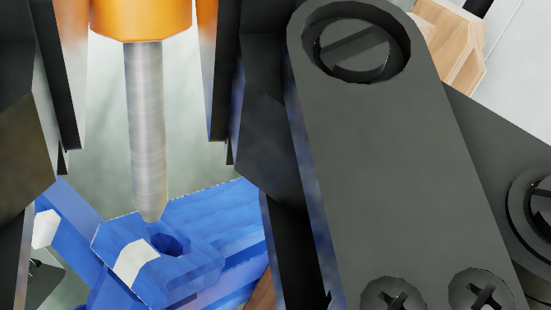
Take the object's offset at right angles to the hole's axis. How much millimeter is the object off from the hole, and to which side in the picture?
4.5 mm to the left

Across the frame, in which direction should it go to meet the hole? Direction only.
right

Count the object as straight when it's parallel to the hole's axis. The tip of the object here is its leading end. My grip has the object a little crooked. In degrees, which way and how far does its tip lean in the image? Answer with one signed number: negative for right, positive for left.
-23°

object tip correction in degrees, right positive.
-23

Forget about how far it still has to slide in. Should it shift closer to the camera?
No

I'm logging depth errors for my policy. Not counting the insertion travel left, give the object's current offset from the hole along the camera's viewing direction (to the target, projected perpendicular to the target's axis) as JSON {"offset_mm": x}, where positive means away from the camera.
{"offset_mm": -8.7}

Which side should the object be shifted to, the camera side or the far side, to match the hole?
The far side, 8.7 mm.

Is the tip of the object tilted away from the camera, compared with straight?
Yes

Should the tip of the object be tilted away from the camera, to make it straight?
No

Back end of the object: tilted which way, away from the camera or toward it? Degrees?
Toward the camera, 7°
